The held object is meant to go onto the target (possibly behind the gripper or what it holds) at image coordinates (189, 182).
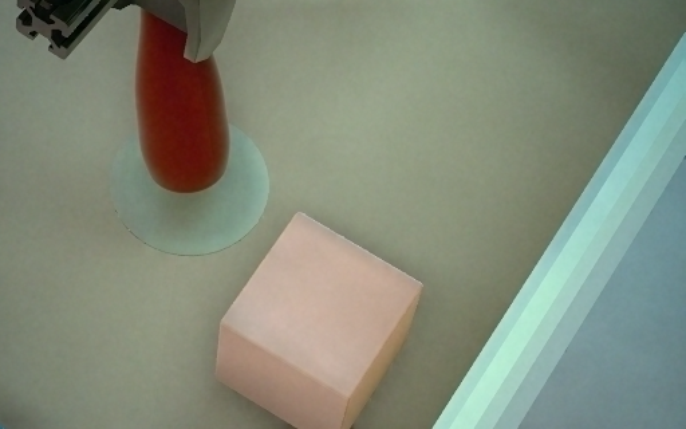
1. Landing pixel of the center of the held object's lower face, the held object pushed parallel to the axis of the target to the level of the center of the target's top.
x=187, y=182
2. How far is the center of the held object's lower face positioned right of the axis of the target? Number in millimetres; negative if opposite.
-0.6
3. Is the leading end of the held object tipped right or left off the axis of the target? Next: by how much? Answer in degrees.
7° right
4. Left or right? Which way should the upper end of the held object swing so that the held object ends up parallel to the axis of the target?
Right
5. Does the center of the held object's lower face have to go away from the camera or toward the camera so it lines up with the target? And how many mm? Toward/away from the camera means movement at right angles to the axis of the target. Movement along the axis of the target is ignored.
0.1 mm toward
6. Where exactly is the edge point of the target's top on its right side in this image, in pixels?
x=269, y=186
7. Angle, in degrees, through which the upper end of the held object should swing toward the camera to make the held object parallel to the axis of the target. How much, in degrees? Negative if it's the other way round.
15
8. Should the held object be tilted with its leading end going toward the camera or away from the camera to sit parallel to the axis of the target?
Away
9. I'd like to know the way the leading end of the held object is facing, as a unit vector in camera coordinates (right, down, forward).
[0.02, 0.65, 0.76]
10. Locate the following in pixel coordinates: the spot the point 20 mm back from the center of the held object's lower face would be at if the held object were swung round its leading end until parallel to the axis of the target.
x=190, y=119
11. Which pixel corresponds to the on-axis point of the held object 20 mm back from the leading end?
x=179, y=98
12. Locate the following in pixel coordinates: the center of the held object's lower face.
x=188, y=164
